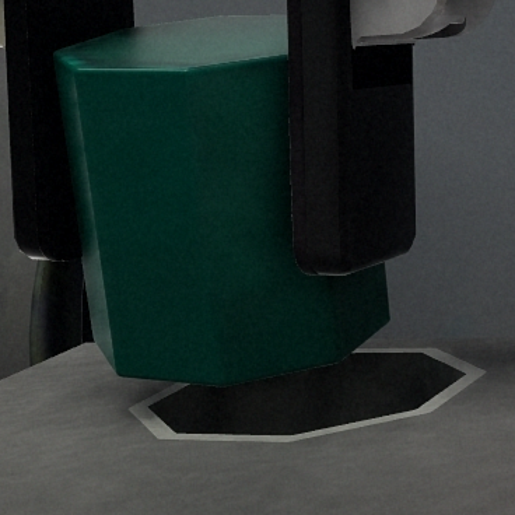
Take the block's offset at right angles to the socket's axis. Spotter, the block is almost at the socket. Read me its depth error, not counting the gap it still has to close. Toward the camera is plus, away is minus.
-7.3 mm
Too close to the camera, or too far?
Too far.
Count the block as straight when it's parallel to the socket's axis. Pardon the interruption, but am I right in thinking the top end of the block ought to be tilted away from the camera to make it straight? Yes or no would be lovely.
Yes
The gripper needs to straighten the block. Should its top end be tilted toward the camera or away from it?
away
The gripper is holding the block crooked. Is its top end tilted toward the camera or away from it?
toward
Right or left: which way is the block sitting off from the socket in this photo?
left
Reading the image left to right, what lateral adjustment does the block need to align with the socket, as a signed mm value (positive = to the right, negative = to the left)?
+7.4 mm
